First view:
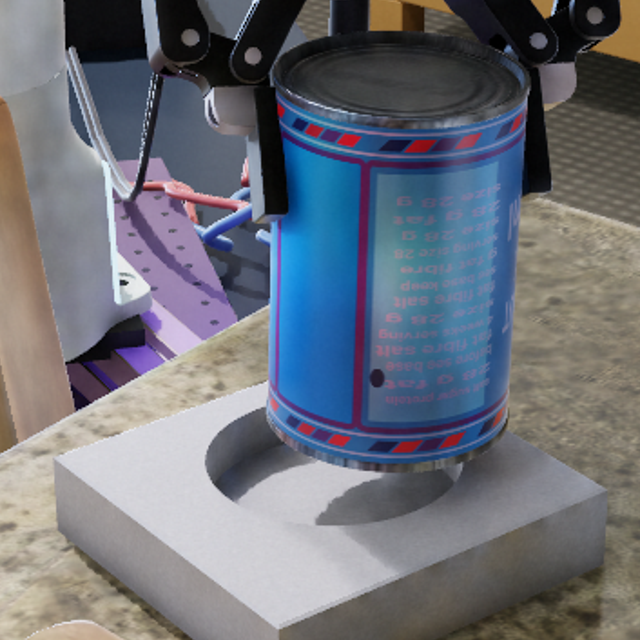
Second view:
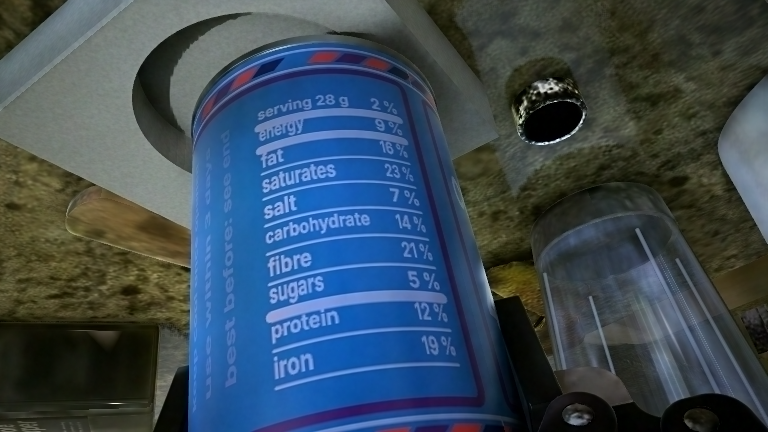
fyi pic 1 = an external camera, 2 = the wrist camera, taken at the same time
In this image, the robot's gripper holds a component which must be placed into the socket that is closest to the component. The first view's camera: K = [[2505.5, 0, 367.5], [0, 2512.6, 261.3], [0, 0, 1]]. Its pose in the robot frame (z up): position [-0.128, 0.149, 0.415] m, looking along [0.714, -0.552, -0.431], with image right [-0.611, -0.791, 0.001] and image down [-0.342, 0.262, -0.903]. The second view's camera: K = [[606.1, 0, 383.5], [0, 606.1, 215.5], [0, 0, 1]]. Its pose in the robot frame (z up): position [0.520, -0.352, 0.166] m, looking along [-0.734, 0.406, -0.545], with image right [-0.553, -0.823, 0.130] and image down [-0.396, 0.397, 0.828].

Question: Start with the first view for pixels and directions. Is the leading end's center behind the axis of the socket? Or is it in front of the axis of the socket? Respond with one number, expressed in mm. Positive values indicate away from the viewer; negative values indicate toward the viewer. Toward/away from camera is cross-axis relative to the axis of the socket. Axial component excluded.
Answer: 4.6

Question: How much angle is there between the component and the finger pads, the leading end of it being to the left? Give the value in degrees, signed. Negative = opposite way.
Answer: 1

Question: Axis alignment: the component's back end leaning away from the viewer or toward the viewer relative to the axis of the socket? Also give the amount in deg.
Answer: away, 1°

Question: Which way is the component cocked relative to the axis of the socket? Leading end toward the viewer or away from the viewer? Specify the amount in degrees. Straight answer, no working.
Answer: toward, 1°

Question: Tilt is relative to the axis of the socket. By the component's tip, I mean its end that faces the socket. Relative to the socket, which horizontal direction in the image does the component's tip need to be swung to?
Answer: Right

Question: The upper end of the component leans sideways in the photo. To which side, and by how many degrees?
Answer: Right, 2°
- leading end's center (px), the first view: [387, 413]
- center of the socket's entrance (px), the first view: [334, 457]
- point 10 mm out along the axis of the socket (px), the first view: [334, 429]
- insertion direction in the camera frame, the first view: [0.00, 0.90, 0.43]
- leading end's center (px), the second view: [318, 132]
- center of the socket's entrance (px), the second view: [264, 114]
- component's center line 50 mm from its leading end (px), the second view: [337, 272]
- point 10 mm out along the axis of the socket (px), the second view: [265, 138]
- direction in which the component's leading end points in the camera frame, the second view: [-0.16, -0.81, 0.56]
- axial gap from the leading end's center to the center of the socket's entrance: 12.9 mm
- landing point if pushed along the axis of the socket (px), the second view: [315, 102]
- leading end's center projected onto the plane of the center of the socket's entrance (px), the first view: [387, 450]

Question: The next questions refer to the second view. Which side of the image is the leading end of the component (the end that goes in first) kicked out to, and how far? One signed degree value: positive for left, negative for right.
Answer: 2°

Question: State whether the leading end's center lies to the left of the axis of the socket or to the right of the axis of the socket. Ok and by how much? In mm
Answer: right, 16.3 mm

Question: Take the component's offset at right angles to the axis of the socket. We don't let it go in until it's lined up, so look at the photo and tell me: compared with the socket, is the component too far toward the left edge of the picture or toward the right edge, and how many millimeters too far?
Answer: Toward the right edge, 16.3 mm
